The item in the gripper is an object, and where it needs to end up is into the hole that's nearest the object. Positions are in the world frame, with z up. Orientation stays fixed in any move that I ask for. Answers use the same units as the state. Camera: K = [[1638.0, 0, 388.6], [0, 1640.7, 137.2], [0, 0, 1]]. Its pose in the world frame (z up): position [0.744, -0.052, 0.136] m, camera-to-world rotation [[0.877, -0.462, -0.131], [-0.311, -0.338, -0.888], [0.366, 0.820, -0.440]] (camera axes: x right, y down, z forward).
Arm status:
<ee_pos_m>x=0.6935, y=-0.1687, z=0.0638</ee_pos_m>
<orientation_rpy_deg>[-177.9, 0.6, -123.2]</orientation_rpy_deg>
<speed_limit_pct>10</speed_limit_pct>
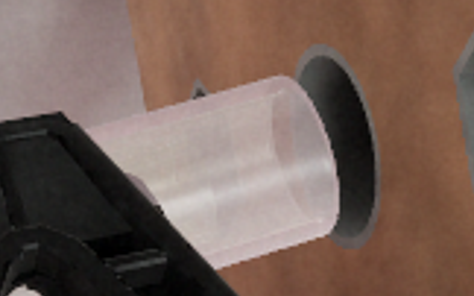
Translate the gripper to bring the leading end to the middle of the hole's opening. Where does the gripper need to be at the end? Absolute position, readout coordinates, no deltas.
x=0.6962, y=-0.1703, z=0.0638
